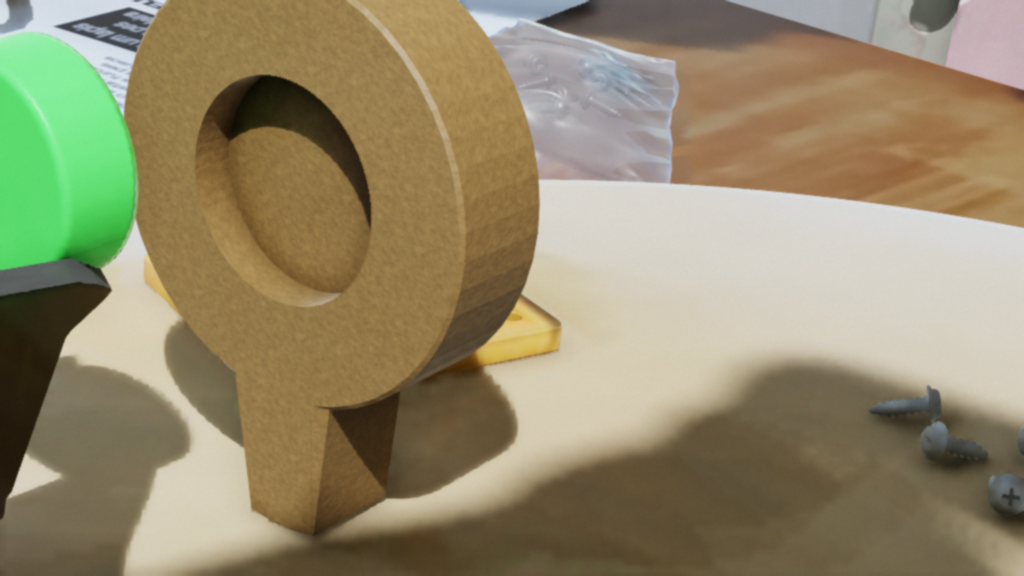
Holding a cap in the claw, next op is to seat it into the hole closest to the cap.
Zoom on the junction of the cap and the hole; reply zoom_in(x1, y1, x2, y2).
zoom_in(0, 0, 560, 560)
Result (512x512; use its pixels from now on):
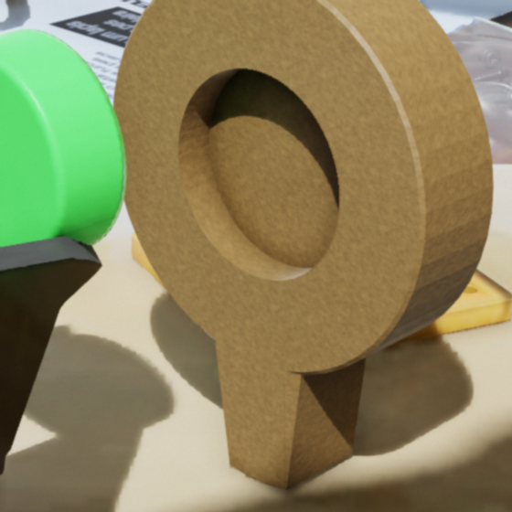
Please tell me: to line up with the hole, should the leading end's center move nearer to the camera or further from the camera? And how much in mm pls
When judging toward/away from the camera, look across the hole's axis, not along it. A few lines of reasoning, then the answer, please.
Leading end at (48, 140), hole at (256, 176)
Gap along the axis ≈ 31.0 mm
Pushed straight in, it lands at (199, 97)
Its miss has a component of 29.8 px further from the camera
Scale that way ≈ 4.33 px/mm
Offset = 29.8 / 4.33 = 6.9 mm
Answer: Nearer, 6.9 mm
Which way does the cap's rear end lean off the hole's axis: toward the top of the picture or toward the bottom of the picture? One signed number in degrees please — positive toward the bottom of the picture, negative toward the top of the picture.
0
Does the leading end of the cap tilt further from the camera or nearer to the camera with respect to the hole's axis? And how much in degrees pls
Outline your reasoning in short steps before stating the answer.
If it were straight, the cap would be seen about 52° from end-on
It's seen about 53° from end-on
Its rear end leans 53 - 52 = 1° further from the camera, so its leading end points nearer to the camera
Answer: Nearer, 1 deg
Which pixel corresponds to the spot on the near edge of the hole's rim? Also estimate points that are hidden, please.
(332, 154)
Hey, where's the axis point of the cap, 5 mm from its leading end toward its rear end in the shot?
(21, 149)
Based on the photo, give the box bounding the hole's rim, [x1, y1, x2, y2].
[178, 68, 339, 280]
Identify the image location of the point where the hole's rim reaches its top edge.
(221, 71)
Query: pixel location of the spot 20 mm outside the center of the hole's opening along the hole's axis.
(164, 207)
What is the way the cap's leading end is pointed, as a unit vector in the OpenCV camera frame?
[0.60, -0.29, 0.75]
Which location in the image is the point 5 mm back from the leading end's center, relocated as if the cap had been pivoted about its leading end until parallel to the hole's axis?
(21, 148)
